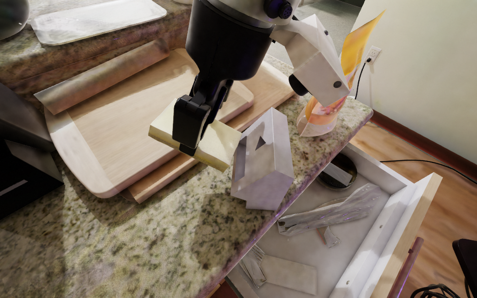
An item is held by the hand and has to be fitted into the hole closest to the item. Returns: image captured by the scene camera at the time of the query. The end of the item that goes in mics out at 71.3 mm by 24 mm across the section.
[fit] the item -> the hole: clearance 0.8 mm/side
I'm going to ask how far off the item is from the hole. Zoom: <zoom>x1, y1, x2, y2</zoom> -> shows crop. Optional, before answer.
<zoom>150, 70, 290, 210</zoom>
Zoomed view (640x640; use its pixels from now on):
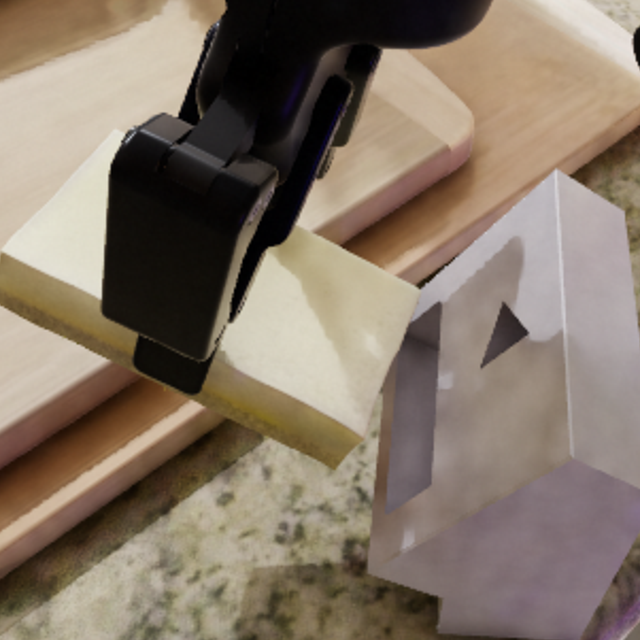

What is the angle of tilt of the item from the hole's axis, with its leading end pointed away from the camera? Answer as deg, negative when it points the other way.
-18.4

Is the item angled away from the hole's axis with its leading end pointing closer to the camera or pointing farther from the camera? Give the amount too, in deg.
18.4 deg closer

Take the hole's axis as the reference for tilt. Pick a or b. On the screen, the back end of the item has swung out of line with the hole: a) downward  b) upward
b

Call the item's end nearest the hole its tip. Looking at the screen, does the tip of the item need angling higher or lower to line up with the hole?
Higher

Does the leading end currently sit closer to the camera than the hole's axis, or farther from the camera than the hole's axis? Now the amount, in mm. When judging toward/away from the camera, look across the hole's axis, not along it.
5.2 mm farther
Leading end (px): (384, 376)
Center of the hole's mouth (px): (414, 401)
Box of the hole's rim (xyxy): [384, 296, 442, 516]
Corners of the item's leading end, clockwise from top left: (424, 288), (367, 435), (339, 475), (397, 329)
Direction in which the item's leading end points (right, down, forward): [0.88, 0.46, 0.12]
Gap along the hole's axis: 11.0 mm
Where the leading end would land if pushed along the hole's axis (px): (412, 389)
